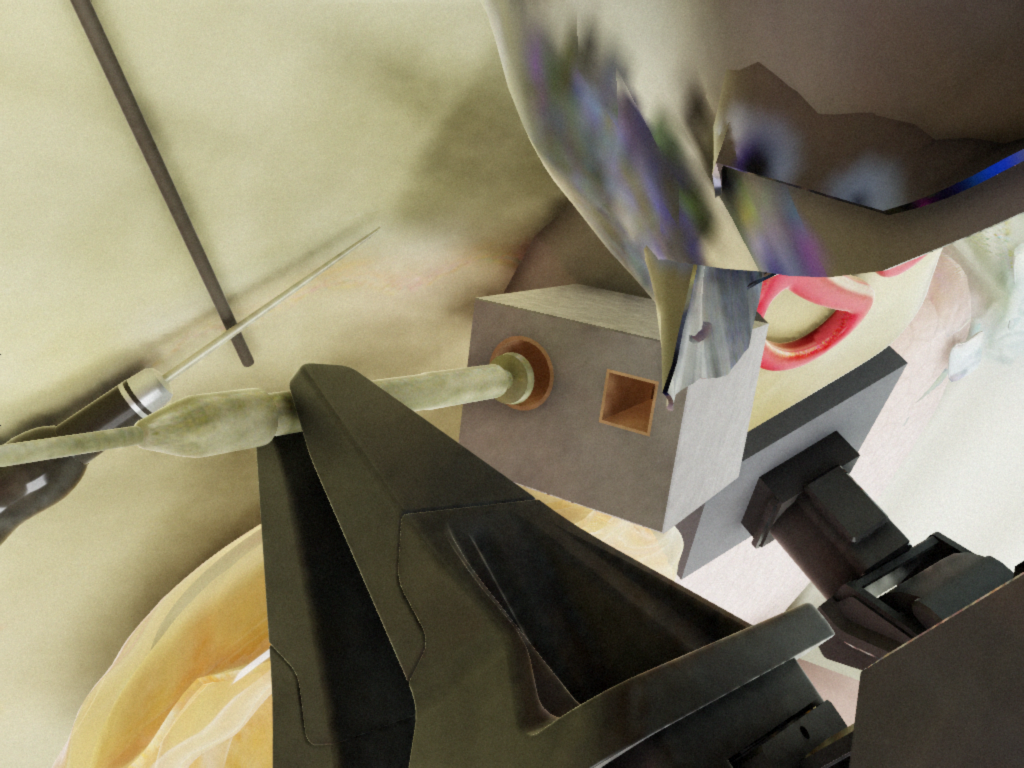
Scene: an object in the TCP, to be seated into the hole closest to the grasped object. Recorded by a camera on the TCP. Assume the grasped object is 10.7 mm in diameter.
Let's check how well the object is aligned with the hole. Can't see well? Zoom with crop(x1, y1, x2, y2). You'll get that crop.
crop(370, 290, 630, 550)
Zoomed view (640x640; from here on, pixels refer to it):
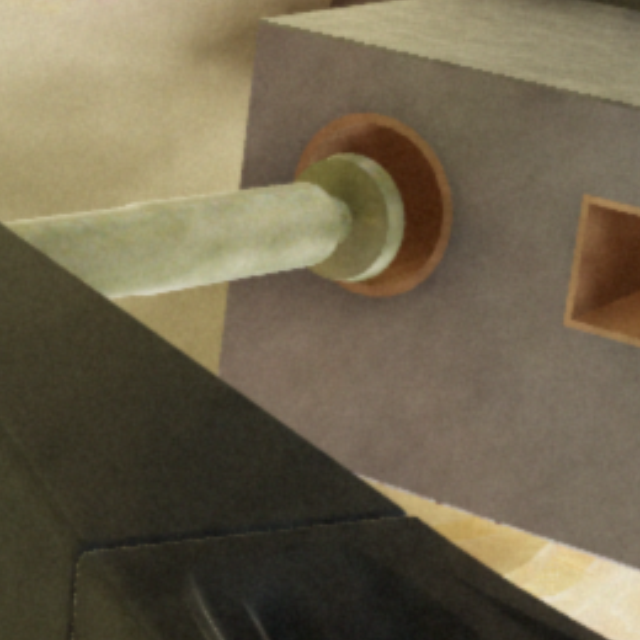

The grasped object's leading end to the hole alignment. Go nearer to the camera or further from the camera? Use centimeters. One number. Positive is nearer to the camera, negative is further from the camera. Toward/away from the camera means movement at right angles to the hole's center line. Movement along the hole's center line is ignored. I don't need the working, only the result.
-0.21

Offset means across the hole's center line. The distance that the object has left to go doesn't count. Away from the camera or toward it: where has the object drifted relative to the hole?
Toward it

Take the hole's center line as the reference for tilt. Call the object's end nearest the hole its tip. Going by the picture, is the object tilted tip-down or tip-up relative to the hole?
tip-down

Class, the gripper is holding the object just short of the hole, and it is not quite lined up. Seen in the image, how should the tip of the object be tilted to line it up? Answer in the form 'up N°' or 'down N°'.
up 4.0°
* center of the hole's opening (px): (370, 205)
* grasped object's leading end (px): (360, 215)
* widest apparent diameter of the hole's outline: 166 px
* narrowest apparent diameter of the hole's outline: 139 px
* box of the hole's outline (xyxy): [300, 123, 443, 286]
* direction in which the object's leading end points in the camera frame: [0.53, -0.09, 0.84]
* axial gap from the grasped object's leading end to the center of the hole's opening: 0.53 cm
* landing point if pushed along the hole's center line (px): (392, 206)
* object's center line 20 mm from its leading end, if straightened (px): (226, 254)
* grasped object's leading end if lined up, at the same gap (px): (338, 214)
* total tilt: 4.0°
